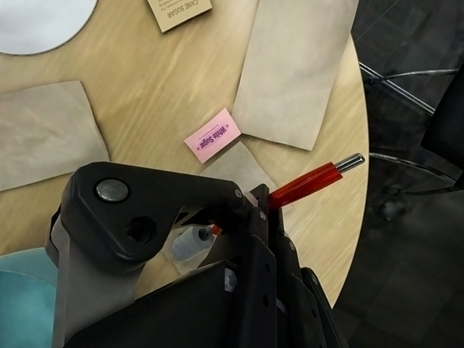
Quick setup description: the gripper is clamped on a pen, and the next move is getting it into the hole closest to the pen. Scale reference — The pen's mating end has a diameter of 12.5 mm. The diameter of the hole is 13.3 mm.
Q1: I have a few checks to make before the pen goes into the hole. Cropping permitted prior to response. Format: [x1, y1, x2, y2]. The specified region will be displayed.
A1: [150, 180, 250, 280]
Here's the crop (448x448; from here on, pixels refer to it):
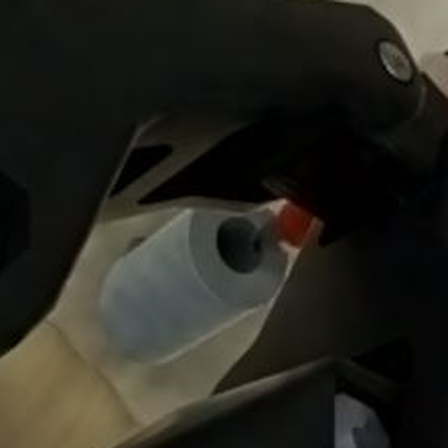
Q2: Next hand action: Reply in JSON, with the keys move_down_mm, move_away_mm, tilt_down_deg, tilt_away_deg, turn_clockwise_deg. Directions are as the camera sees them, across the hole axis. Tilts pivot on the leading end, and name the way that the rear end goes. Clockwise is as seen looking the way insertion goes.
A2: {"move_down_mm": -2.1, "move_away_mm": 0.0, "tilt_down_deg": -4, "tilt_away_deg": 3, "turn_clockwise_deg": 0}
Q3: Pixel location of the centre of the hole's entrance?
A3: (240, 244)
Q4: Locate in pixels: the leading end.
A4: (255, 245)
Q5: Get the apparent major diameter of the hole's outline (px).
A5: 59 px
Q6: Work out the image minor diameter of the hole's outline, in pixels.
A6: 46 px
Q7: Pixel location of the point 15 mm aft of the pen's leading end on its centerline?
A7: (296, 224)
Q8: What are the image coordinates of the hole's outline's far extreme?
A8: (259, 232)
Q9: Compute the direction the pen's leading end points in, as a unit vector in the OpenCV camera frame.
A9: [-0.68, 0.51, 0.52]
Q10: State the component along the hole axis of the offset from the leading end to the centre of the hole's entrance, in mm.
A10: 4 mm
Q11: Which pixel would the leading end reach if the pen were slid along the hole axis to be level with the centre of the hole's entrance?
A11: (245, 252)
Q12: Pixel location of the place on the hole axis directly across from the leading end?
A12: (251, 237)
